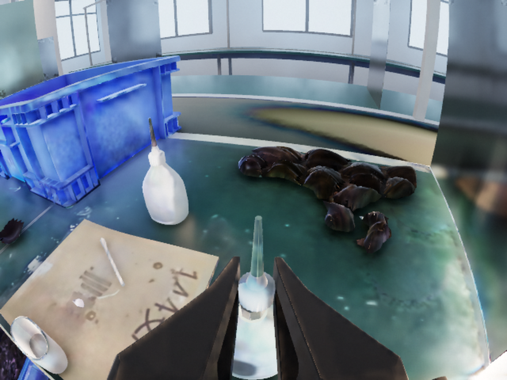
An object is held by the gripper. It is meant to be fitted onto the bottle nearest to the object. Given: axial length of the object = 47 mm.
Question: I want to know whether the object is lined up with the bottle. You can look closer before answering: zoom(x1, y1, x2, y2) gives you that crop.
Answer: zoom(210, 230, 320, 340)
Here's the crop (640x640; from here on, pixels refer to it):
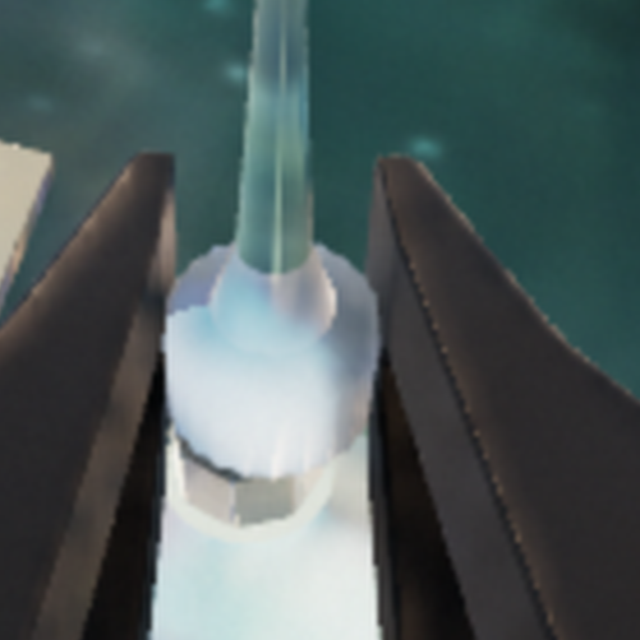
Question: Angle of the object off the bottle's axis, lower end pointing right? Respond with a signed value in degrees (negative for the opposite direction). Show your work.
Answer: Lower end at (269, 391)
30 mm back along its center line: (276, 130)
If it were straight, that would be at (268, 131)
The difference has a component of 7.7 px right
At about 15.88 px/mm, that's 7.7 / 15.88 = 0.5 mm
Its tail end leans asin(0.5 / 30) = 1° that way, so its lower end points left
Final answer: -1
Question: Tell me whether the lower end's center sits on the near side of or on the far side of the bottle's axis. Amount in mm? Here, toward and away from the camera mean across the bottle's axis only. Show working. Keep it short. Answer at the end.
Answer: Lower end at (269, 391), bottle at (246, 416)
Gap along the axis ≈ 3.1 mm
Pushed straight on, it lands at (270, 412)
Its miss has a component of 3.6 px to the far side
Scale that way ≈ 10.56 px/mm
Offset = 3.6 / 10.56 = 0.3 mm
Final answer: Far side, 0.3 mm
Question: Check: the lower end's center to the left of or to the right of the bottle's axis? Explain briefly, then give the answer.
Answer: Lower end at (269, 391), bottle at (246, 416)
Gap along the axis ≈ 3.1 mm
Pushed straight on, it lands at (270, 412)
Its miss has a component of 23.9 px right
Scale that way ≈ 12.75 px/mm
Offset = 23.9 / 12.75 = 1.9 mm
Final answer: Right
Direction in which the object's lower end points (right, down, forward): [-0.01, 0.83, 0.55]
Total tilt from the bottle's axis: 1°
